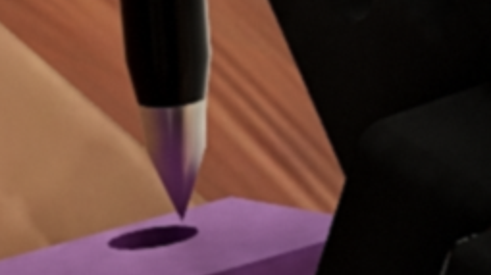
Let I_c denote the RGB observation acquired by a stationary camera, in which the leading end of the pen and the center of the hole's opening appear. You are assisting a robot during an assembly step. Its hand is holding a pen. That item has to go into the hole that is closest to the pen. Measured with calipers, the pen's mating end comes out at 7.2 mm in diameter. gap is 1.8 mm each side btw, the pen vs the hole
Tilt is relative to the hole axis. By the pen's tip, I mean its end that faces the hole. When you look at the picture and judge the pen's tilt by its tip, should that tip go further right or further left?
The tip should go further right.
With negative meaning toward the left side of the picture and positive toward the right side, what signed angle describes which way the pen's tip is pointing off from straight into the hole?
-3.5°
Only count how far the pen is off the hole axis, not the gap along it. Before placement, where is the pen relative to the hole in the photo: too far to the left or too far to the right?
It's too far to the right.
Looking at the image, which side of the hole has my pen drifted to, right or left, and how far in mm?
Right, 3.7 mm
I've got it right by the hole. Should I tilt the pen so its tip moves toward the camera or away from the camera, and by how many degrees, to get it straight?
Tip toward the camera, 5.2°
